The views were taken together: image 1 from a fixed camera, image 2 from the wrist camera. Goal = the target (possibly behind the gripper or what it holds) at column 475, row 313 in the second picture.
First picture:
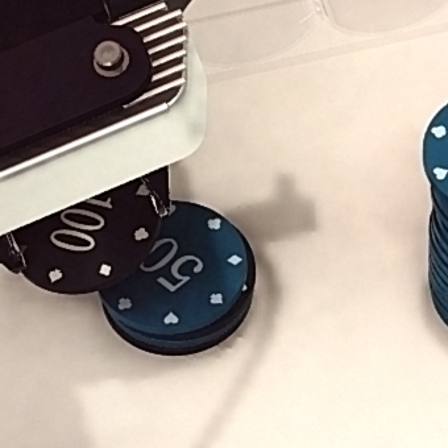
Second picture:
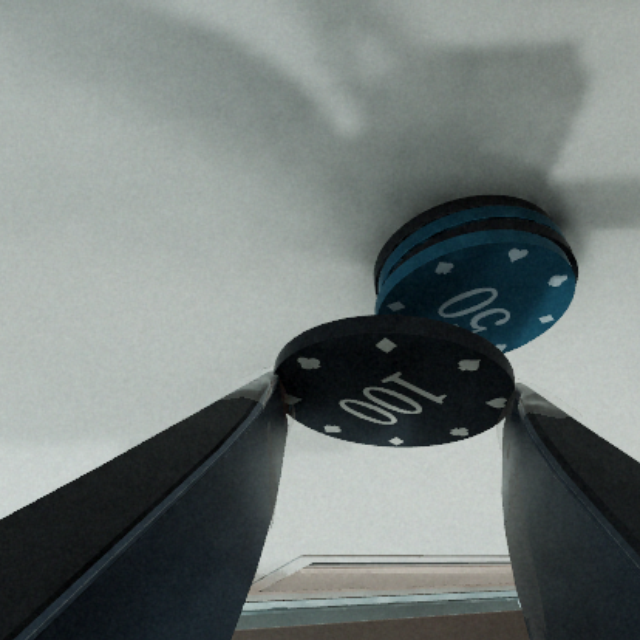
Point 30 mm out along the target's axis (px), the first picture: (162, 194)
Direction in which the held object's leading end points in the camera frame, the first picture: [0.12, 0.53, 0.84]
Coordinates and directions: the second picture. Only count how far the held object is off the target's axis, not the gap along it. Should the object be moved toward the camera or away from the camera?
away from the camera
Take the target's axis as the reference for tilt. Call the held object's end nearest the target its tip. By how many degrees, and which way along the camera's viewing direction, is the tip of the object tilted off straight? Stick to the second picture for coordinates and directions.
2° away from the camera
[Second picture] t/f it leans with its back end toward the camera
true
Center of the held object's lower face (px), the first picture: (84, 226)
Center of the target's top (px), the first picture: (170, 263)
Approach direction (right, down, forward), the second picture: [-0.12, -0.82, 0.56]
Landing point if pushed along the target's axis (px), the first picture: (90, 264)
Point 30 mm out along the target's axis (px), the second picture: (517, 461)
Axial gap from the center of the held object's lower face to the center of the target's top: 17.0 mm
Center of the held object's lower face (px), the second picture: (392, 384)
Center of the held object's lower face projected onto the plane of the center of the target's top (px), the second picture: (379, 301)
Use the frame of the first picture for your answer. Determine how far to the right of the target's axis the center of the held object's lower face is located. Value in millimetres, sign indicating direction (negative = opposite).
-19.5
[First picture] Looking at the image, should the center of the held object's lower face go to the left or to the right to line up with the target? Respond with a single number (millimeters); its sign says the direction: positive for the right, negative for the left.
19.5
